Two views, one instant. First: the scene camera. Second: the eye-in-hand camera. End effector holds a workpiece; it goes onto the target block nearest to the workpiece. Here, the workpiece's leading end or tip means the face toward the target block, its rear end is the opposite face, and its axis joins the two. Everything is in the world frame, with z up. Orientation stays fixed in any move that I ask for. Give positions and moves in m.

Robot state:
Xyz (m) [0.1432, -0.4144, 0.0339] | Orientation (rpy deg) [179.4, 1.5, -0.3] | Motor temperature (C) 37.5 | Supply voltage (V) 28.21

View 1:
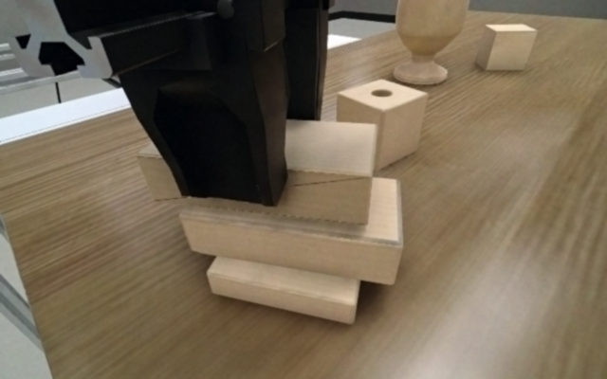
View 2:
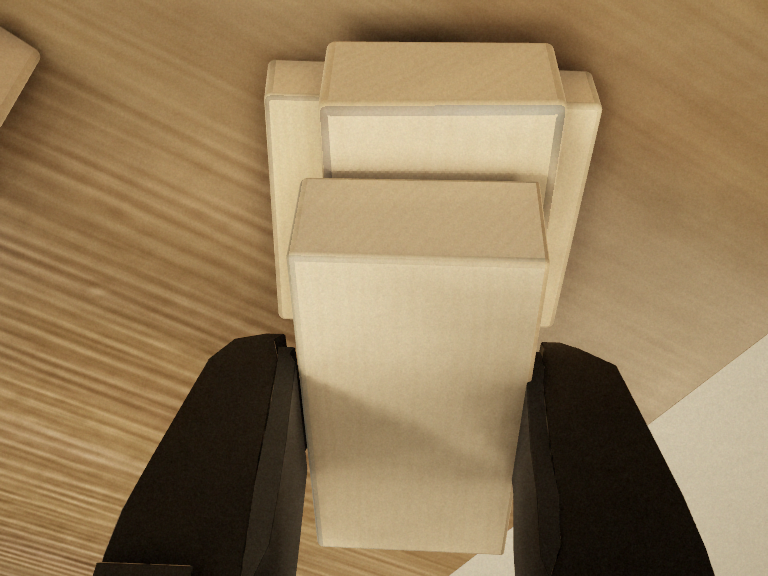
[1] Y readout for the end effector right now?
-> -0.4144

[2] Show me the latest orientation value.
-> [179.4, 1.5, -0.3]

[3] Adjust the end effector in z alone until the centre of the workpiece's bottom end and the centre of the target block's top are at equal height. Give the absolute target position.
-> [0.1432, -0.4144, 0.0327]
